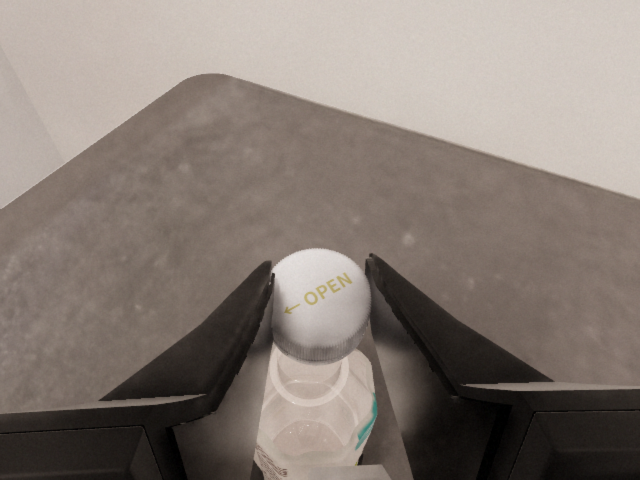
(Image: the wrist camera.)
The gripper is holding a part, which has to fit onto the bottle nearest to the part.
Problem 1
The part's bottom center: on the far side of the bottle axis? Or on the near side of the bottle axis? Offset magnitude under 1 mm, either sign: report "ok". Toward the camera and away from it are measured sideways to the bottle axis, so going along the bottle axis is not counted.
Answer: Near side
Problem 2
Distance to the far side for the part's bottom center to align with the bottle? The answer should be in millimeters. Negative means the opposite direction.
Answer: 4
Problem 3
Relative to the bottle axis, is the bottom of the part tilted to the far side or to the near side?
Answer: Far side
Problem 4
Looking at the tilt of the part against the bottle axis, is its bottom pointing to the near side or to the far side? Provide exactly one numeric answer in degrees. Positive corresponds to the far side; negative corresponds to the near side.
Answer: 6.4
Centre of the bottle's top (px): [309, 350]
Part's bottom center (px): [316, 315]
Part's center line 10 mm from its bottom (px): [316, 301]
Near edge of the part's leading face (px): [315, 366]
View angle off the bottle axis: 24.5°
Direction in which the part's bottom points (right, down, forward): [-0.01, 0.55, 0.84]
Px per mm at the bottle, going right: 2.7
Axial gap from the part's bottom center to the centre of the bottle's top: 34 mm
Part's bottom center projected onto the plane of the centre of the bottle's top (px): [314, 361]
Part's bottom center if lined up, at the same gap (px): [310, 303]
